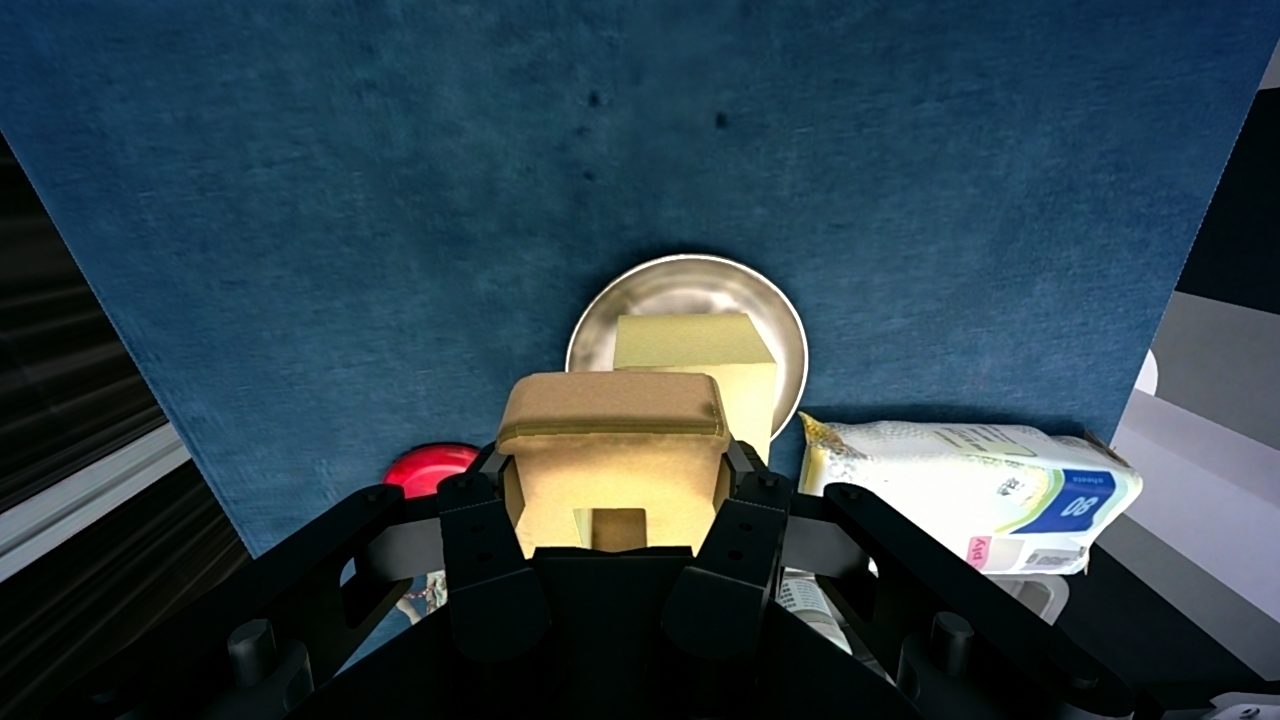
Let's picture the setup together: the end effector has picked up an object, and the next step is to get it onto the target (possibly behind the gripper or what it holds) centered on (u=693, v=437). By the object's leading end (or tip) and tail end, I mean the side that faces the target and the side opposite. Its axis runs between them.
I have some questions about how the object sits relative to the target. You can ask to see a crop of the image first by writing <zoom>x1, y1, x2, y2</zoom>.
<zoom>280, 160, 830, 710</zoom>
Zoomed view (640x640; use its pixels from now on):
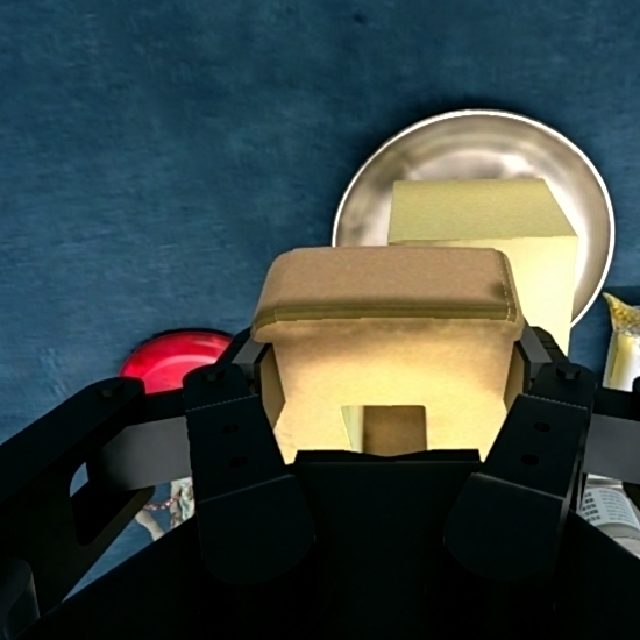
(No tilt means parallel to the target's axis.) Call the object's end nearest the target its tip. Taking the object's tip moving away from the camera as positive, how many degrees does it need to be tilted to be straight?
13°
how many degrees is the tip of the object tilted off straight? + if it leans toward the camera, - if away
+13°
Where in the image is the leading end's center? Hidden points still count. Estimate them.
x=392, y=362
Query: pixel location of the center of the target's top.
x=481, y=323
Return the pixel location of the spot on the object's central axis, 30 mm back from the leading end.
x=389, y=442
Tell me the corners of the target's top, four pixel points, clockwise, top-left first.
x=387, y=240, x=585, y=241, x=561, y=394, x=389, y=395
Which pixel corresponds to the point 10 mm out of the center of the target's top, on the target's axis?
x=484, y=338
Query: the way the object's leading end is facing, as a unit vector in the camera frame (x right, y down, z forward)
[-0.02, -0.60, 0.80]
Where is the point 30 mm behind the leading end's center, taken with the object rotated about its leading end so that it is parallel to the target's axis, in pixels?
x=389, y=427
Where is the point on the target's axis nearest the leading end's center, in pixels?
x=488, y=355
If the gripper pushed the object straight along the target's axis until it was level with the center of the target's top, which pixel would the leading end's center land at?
x=393, y=329
